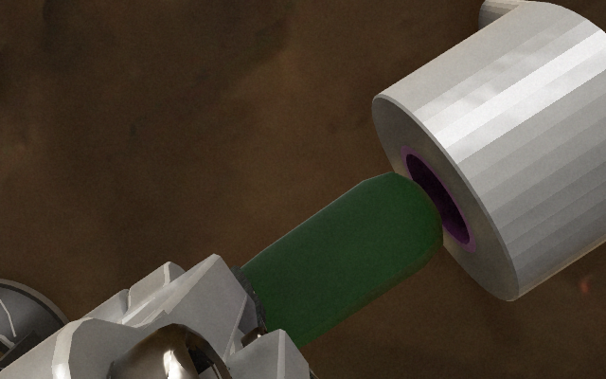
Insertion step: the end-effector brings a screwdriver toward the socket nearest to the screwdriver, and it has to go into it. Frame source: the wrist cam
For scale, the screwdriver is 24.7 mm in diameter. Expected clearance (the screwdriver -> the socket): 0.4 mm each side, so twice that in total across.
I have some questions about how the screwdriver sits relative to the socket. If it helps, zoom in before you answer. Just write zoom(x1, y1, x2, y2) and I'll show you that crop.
zoom(230, 40, 510, 320)
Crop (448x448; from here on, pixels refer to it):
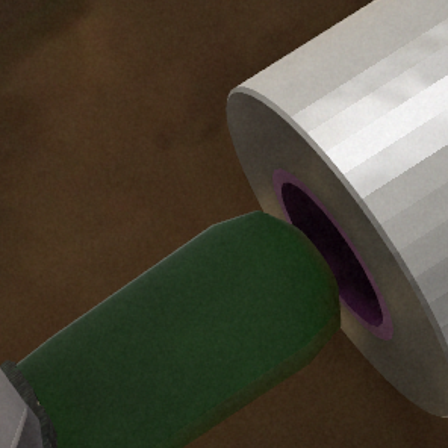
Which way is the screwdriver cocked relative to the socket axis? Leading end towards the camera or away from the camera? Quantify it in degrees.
0°
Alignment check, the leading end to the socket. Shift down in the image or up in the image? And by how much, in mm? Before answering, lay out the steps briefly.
Leading end at (315,258), socket at (330,254)
Gap along the axis ≈ 2.5 mm
Pushed straight in, it lands at (329,249)
Its miss has a component of 4.2 px up in the image
Scale that way ≈ 6.76 px/mm
Offset = 4.2 / 6.76 = 0.6 mm
=> down, 0.6 mm
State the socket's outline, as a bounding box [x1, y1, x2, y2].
[281, 182, 383, 327]
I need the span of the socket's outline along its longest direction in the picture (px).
173 px
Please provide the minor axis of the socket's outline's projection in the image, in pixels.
38 px
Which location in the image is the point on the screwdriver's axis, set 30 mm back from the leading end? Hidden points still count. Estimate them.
(146,369)
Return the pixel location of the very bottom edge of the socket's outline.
(378,327)
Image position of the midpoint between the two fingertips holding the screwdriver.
(22,440)
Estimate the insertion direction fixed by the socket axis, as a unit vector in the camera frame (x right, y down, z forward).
[0.85, -0.53, 0.04]
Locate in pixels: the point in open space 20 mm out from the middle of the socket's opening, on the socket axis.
(218,325)
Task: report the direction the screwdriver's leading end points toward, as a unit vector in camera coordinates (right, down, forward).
[0.84, -0.54, 0.03]
